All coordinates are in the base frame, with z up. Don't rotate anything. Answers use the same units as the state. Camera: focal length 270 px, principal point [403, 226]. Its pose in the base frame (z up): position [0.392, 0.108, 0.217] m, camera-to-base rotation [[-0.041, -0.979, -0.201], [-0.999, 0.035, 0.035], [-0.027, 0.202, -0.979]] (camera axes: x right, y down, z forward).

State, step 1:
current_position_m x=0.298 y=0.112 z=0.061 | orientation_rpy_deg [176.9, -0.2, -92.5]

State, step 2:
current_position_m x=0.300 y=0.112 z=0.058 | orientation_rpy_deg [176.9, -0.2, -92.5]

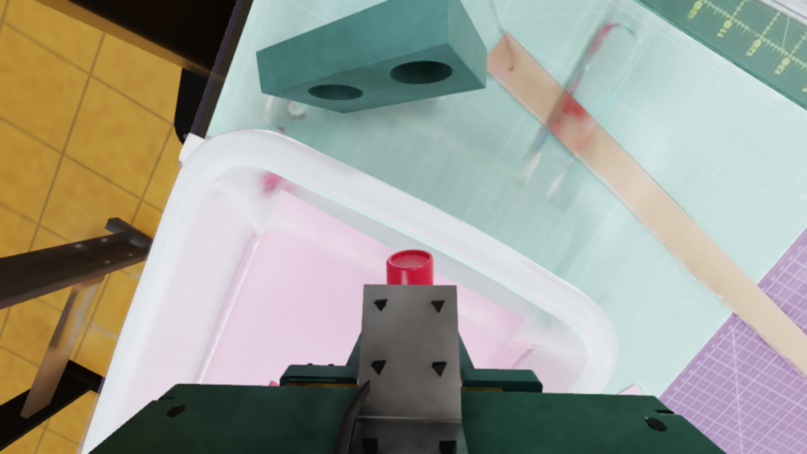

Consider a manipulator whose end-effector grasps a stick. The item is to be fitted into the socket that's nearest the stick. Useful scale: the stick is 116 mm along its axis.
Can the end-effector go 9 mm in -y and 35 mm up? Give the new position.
x=0.300 y=0.103 z=0.093

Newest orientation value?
[176.9, -0.2, -92.5]

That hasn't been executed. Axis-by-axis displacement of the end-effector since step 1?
x=0.002 y=0.000 z=-0.003
